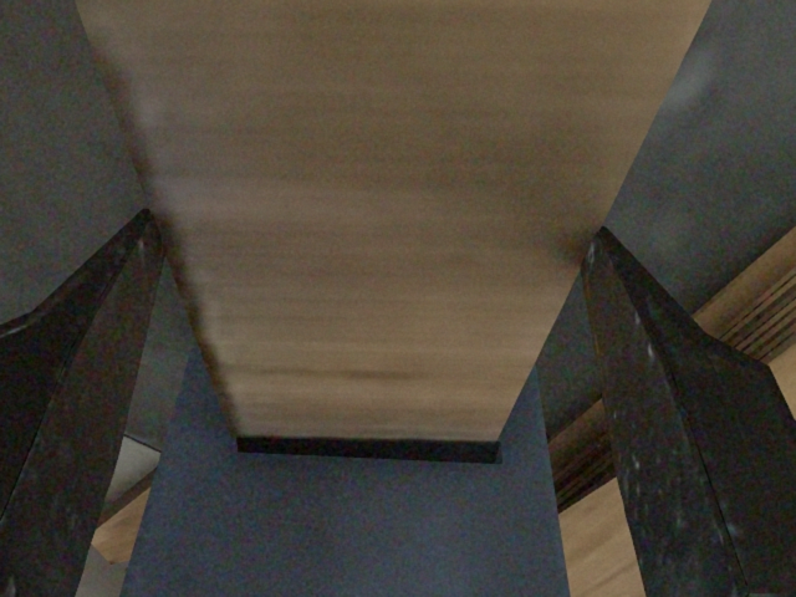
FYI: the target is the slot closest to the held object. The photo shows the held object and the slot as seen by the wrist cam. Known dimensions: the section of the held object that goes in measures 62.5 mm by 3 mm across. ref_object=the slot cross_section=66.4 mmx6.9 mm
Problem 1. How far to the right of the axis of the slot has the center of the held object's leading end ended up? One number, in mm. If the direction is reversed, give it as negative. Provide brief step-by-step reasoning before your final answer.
Leading end at (364, 435), slot at (367, 446)
Gap along the axis ≈ 7.4 mm
Pushed straight in, it lands at (363, 453)
Its miss has a component of 3.7 px to the left
Scale that way ≈ 4.08 px/mm
Offset = 3.7 / 4.08 = 0.9 mm
So: -0.9

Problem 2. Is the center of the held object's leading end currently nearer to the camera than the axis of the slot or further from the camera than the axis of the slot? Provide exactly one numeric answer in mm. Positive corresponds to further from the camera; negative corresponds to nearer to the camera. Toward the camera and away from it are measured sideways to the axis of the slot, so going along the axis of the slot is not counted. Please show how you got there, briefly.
Leading end at (364, 435), slot at (367, 446)
Gap along the axis ≈ 7.4 mm
Pushed straight in, it lands at (363, 453)
Its miss has a component of 7.3 px nearer to the camera
Scale that way ≈ 3.41 px/mm
Offset = 7.3 / 3.41 = 2.1 mm
So: -2.1

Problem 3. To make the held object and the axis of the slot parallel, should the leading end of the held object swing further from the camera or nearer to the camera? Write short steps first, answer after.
If it were straight, the held object would be seen about 36° from end-on
It's seen about 21° from end-on
Its tail end leans 36 - 21 = 15° nearer to the camera, so its leading end points further from the camera
So: Nearer

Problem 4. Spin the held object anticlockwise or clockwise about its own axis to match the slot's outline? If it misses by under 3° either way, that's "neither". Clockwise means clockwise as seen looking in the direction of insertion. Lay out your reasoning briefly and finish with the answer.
Across its leading end, its midline runs from (231, 431) to (494, 439)
Matched to the slot, that would run from (232, 427) to (494, 442)
So it's rolled about 2° anticlockwise
So: neither

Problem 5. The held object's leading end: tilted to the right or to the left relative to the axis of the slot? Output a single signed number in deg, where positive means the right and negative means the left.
-1

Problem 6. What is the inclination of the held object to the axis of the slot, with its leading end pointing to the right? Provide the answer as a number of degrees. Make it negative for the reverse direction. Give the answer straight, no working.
-1

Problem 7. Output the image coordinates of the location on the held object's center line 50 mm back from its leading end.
(372, 334)

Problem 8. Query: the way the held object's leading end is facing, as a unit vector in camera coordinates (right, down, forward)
[-0.07, 0.52, 0.85]

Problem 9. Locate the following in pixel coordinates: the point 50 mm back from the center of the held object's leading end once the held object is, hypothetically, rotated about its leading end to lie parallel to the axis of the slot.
(370, 279)

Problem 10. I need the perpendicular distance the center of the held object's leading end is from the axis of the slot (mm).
2.3 mm
